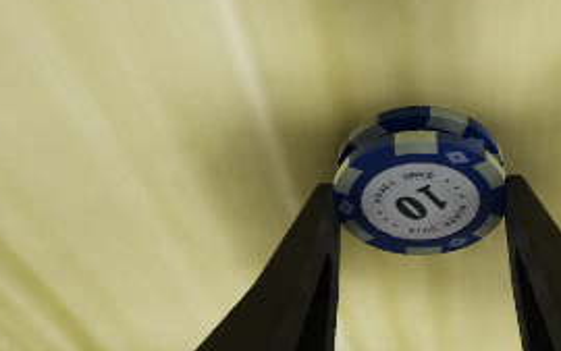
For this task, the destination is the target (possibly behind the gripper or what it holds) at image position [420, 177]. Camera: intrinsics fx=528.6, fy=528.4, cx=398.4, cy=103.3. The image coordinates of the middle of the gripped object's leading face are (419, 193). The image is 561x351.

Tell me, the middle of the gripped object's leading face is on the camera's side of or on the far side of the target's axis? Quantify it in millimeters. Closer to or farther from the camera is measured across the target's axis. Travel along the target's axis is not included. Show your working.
Leading end at (419, 193), target at (420, 177)
Gap along the axis ≈ 5.6 mm
Pushed straight on, it lands at (419, 175)
Its miss has a component of 2.0 px towards the camera
Scale that way ≈ 2.81 px/mm
Offset = 2.0 / 2.81 = 0.7 mm
Final answer: camera's side, 0.7 mm
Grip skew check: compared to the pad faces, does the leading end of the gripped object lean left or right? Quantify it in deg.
Can't tell exactly from this view: somewhere between 10° left and 25° right. A closer look or another angle would help.
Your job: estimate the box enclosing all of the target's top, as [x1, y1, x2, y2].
[337, 116, 503, 228]
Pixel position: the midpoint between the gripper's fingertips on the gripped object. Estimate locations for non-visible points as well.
(419, 194)
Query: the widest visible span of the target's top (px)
166 px
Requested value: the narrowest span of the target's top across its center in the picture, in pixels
112 px
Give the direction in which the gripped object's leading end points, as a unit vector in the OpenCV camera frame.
[0.01, -0.64, 0.77]
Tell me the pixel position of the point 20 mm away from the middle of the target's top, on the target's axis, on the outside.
(421, 247)
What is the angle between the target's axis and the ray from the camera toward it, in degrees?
48°
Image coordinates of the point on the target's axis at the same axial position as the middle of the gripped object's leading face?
(420, 195)
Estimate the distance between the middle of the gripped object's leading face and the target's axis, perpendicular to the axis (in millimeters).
0.7 mm
